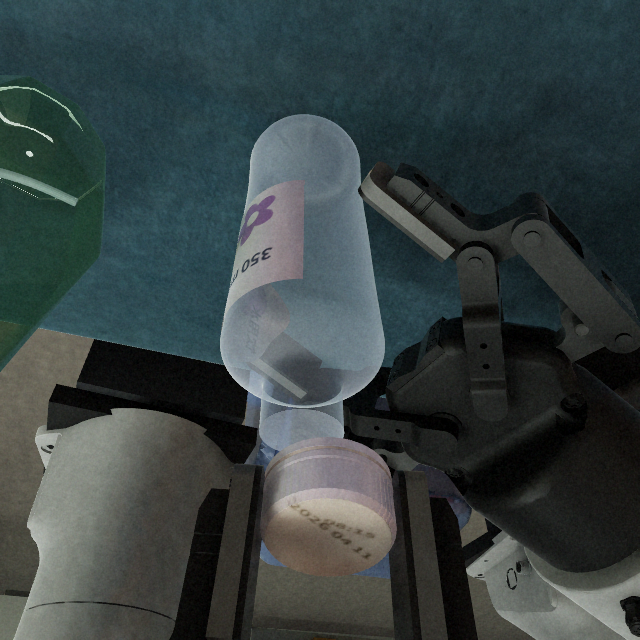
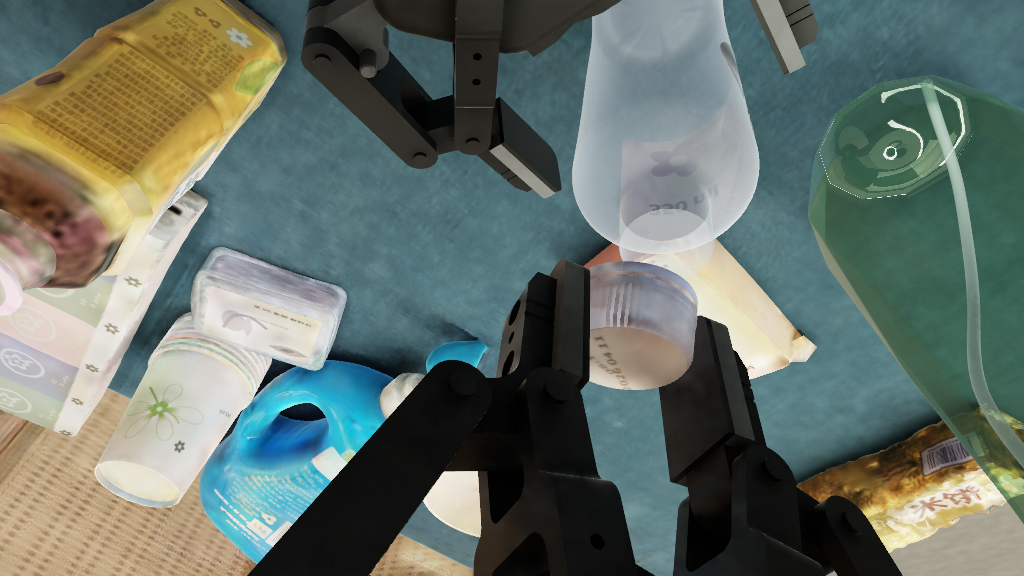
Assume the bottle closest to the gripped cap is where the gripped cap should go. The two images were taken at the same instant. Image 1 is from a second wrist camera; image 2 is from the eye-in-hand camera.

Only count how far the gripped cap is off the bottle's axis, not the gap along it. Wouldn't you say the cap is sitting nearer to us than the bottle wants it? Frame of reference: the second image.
No
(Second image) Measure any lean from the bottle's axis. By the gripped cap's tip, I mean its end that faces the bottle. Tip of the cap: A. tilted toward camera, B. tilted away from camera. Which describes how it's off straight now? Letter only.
A
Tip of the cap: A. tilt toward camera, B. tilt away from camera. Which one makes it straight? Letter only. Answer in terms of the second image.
B
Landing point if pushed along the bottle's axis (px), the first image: x=327, y=420
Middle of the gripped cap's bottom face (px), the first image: x=327, y=481
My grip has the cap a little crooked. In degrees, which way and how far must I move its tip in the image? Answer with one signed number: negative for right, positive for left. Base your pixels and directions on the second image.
6°
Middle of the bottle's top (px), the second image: x=666, y=246
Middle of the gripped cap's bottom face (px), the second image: x=630, y=301
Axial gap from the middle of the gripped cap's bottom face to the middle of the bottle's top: 18.8 mm
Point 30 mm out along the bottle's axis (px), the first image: x=298, y=536
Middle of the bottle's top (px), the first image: x=301, y=433
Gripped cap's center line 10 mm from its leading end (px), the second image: x=627, y=334
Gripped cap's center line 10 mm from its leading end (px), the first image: x=327, y=514
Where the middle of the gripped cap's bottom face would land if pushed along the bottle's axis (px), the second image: x=629, y=254
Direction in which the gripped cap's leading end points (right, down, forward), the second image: [0.17, -0.80, 0.57]
